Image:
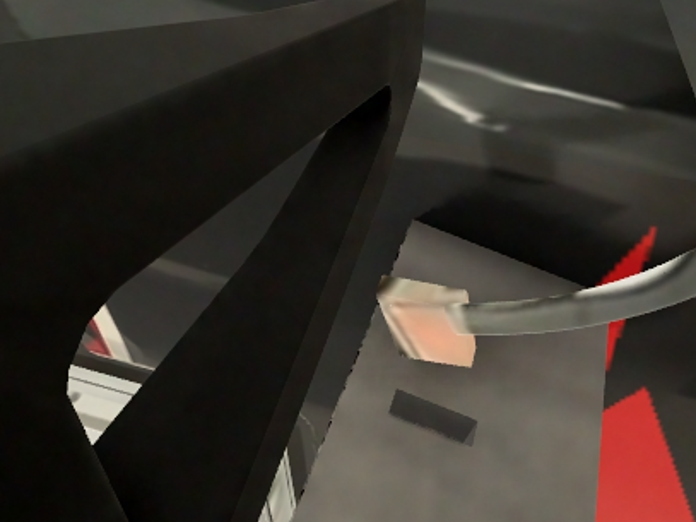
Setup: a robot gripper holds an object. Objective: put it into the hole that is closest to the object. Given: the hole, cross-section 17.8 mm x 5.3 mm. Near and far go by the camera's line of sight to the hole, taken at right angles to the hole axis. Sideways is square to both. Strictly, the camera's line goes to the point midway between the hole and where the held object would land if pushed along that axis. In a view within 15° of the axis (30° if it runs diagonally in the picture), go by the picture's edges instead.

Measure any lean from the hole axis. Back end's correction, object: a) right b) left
a

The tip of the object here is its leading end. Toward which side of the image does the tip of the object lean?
Right

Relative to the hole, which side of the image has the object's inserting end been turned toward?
Right

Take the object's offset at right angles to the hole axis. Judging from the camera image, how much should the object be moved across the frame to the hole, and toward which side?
6 mm toward the right

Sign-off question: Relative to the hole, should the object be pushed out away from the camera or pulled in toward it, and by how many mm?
In toward the camera, 3 mm
